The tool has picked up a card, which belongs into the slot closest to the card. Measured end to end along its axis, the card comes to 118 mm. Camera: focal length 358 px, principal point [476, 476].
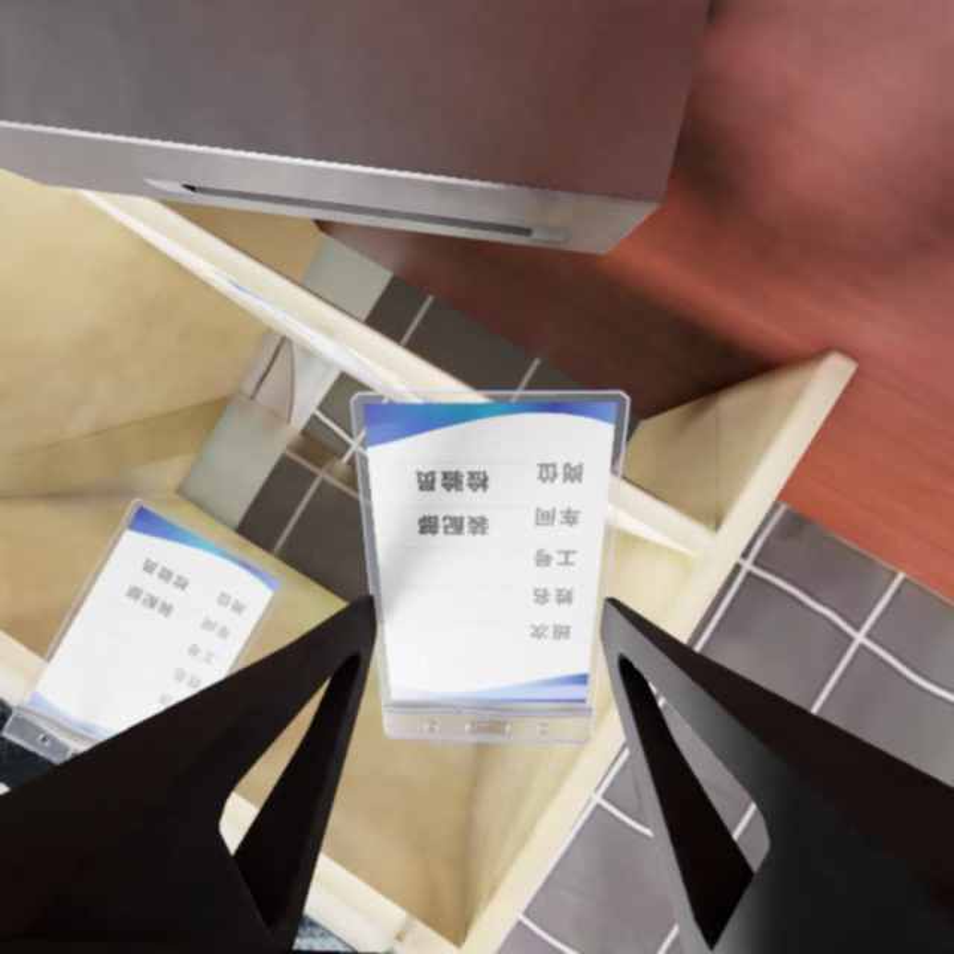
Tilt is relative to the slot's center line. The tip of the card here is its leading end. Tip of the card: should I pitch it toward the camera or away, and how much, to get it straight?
Toward, 2.7°

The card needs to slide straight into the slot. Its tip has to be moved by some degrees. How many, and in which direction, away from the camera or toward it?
2.7 degrees, toward the camera.

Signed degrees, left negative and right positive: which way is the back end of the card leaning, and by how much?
+6.7°

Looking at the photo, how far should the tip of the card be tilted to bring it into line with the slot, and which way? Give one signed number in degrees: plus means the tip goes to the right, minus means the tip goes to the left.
6.7°

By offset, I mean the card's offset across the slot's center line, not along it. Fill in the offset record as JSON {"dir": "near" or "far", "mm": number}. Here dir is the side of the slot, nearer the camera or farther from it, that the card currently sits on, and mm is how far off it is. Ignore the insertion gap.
{"dir": "near", "mm": 5.0}

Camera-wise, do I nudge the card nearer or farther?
farther

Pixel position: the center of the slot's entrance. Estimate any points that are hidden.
[359, 210]

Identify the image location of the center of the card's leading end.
[488, 390]

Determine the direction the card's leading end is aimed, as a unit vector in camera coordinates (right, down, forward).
[-0.01, -0.96, -0.29]

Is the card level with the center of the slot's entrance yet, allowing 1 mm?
no

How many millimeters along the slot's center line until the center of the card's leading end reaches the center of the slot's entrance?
34.8 mm

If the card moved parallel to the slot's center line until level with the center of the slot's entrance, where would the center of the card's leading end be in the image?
[508, 229]
